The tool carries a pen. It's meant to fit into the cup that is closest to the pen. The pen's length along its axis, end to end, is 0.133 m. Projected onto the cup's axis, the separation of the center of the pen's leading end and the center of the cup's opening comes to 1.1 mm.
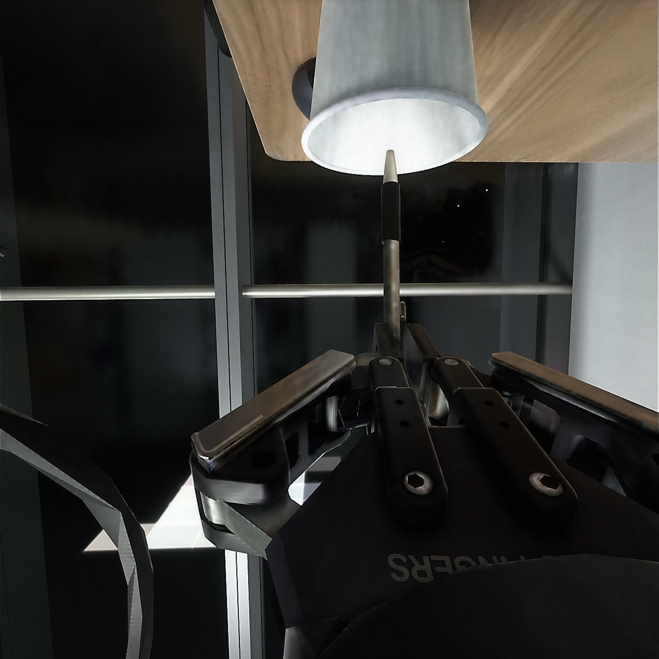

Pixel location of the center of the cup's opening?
[390, 145]

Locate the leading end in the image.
[390, 151]

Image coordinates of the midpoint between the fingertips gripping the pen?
[395, 341]

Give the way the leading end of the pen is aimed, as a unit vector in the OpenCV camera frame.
[0.01, -0.99, 0.12]

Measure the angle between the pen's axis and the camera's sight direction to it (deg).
57

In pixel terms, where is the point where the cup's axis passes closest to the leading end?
[390, 147]

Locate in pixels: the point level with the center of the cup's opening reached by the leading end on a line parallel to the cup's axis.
[390, 149]

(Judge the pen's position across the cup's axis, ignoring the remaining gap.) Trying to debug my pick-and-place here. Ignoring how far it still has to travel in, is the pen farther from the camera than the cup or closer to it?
Farther

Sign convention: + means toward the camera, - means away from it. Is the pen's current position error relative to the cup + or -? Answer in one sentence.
The error is -.

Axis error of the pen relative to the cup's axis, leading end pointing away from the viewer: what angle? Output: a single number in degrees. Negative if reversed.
12

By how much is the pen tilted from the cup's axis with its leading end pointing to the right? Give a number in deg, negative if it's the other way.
-1

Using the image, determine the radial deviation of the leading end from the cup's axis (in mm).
5.5

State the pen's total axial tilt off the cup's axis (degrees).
12
